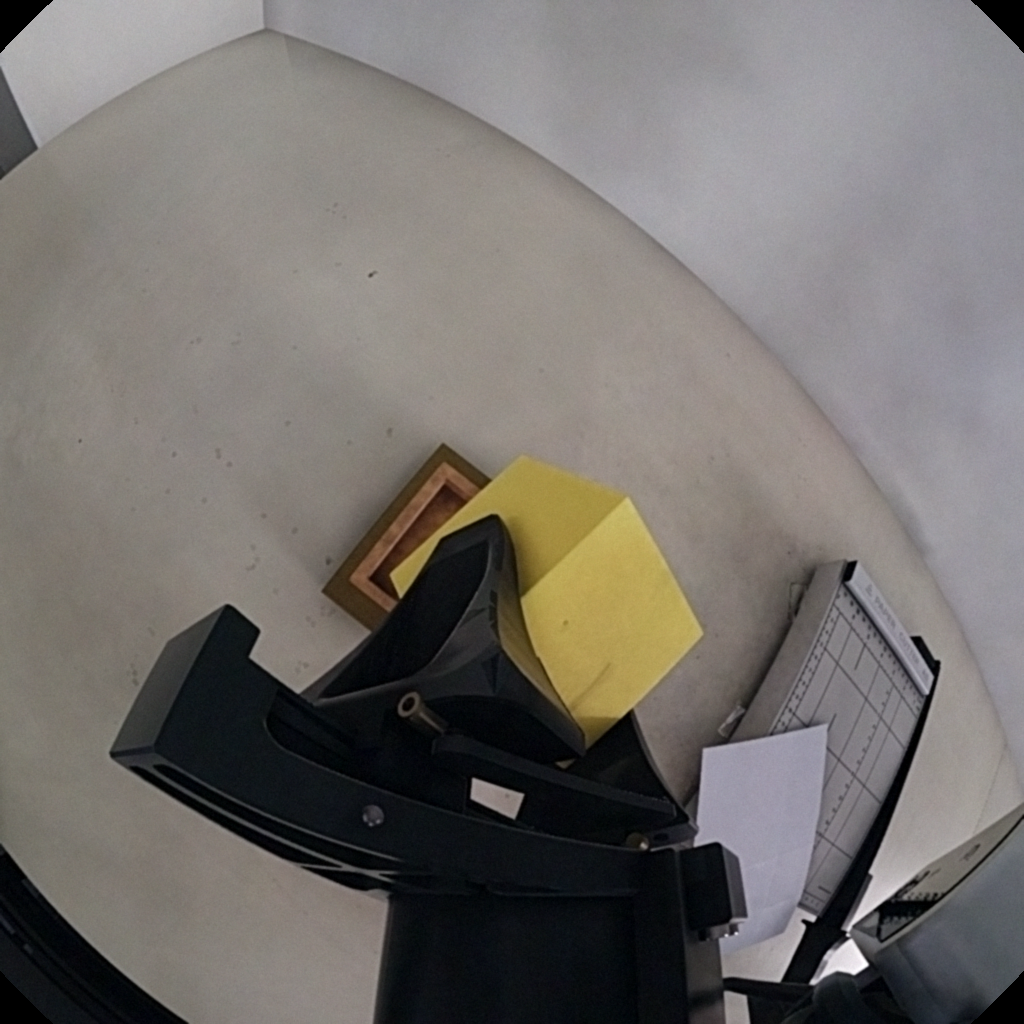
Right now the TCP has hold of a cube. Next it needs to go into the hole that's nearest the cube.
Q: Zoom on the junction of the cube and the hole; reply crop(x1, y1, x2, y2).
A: crop(290, 410, 720, 840)
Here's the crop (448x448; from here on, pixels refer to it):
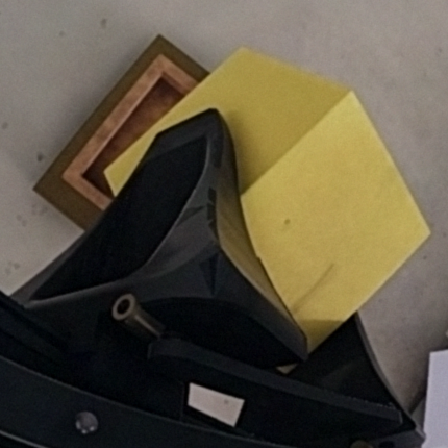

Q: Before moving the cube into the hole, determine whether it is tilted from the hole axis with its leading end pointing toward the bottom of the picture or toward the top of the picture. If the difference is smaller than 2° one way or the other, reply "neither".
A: up

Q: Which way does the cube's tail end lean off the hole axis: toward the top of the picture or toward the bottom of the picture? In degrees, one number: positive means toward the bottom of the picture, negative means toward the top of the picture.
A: 28

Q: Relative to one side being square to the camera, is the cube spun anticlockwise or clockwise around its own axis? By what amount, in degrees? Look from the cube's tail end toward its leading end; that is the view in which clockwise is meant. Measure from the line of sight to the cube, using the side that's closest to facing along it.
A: 4° clockwise

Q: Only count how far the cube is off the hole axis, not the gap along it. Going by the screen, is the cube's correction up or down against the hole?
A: The correction is up on the screen.

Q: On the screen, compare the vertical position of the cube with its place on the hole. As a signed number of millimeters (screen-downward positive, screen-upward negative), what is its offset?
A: +7.3 mm

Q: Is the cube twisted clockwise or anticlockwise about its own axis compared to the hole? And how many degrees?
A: 8° clockwise

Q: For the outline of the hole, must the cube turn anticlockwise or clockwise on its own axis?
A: anticlockwise

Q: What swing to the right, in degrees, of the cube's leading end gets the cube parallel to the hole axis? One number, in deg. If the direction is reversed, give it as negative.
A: 12

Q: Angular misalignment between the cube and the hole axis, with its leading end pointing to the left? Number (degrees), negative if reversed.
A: 12

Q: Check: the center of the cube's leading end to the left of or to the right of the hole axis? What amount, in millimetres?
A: 10.9 mm right

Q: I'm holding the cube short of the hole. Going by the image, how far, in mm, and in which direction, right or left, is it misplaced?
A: 10.9 mm, right

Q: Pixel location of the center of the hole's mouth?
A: (175, 163)

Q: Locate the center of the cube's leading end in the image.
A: (225, 168)

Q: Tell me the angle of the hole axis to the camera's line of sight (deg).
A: 10

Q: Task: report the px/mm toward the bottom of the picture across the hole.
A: 2.2

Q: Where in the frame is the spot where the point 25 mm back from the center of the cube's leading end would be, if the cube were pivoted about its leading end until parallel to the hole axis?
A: (244, 159)

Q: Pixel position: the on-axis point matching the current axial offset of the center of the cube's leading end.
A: (194, 146)

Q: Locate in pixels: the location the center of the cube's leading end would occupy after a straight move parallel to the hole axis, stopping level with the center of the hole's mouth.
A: (199, 180)
